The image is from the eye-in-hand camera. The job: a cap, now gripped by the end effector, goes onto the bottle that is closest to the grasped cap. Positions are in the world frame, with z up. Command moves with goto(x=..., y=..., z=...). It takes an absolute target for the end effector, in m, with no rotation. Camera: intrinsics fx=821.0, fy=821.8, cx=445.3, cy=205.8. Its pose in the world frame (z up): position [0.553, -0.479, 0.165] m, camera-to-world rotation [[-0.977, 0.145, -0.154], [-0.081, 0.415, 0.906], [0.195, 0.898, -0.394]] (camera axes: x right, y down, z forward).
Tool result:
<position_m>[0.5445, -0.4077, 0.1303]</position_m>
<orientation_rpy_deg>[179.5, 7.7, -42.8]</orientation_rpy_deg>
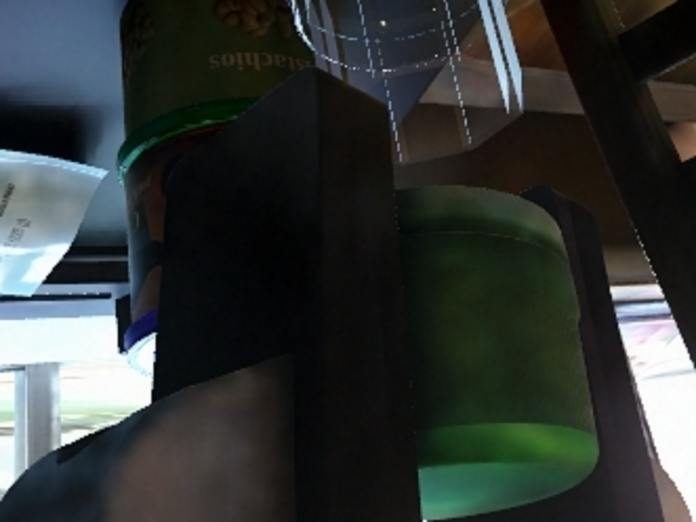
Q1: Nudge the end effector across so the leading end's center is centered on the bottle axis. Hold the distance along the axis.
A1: goto(x=0.5408, y=-0.4059, z=0.1303)
